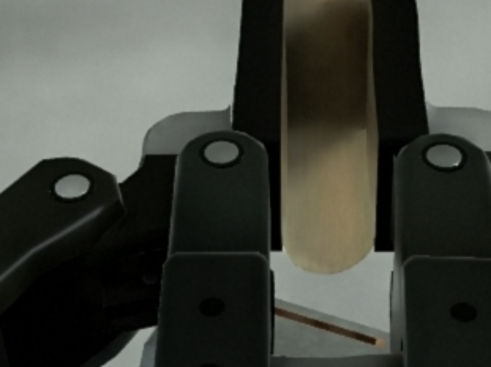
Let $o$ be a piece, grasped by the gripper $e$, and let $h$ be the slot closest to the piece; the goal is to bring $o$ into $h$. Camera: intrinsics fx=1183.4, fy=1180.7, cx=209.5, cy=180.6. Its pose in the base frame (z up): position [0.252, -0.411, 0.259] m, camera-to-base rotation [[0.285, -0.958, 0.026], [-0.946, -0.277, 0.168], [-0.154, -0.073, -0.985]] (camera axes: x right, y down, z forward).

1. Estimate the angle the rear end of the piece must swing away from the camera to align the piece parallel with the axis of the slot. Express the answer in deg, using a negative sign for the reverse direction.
5.9
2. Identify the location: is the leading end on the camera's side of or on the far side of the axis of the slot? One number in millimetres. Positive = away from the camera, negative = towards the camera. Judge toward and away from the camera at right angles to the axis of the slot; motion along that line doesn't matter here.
10.9
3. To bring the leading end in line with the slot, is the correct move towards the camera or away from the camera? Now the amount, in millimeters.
10.9 mm towards
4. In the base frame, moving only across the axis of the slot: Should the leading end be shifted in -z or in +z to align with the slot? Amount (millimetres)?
9.9 mm +z
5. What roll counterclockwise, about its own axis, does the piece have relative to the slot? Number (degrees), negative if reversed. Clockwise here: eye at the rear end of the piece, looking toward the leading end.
24.2
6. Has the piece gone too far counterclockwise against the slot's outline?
Yes
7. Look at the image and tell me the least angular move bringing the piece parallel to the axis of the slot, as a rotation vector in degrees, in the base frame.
[5, 7, -11]
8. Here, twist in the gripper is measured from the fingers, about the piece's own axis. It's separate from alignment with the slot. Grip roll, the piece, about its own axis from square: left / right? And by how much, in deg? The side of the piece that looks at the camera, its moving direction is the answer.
13.4° right
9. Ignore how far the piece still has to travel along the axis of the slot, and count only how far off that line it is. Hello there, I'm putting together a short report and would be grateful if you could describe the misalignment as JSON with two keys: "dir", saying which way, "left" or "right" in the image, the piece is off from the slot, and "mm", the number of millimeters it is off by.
{"dir": "left", "mm": 1.4}
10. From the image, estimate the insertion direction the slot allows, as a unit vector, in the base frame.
[-0.91, 0.00, -0.41]
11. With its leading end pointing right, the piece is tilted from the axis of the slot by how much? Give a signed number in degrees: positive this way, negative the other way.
12.9
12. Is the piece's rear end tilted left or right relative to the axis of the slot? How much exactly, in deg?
12.9° left
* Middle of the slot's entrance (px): [323, 325]
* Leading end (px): [329, 272]
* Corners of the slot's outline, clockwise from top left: [273, 306], [376, 338], [374, 345], [270, 313]
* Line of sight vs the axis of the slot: 62.0°
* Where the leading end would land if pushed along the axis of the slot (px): [323, 295]
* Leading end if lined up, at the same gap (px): [330, 301]
